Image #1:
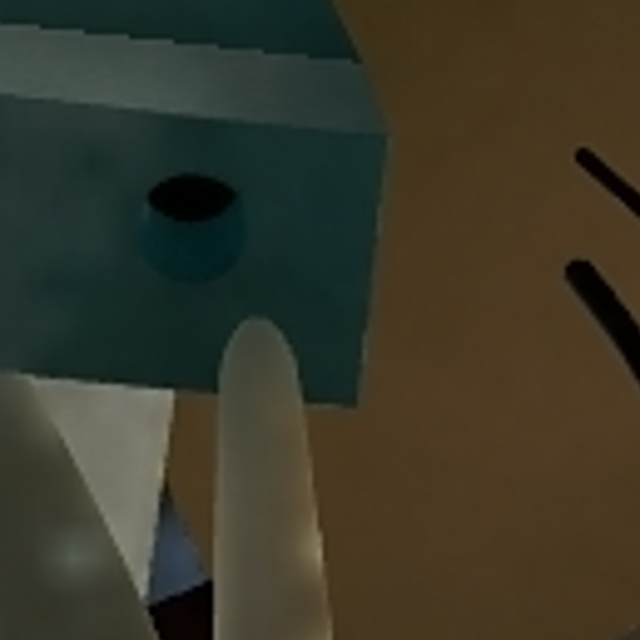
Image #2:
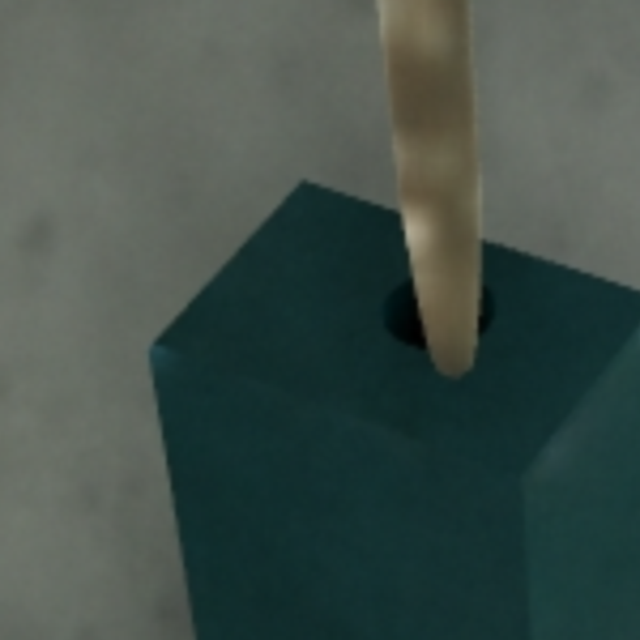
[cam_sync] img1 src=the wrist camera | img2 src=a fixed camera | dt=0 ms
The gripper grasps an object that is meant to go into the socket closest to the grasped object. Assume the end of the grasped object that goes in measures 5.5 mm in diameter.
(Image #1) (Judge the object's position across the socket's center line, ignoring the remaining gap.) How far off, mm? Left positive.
-4.5 mm
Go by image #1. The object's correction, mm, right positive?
-4.5 mm
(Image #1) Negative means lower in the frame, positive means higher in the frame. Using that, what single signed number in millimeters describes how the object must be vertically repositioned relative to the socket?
+7.3 mm
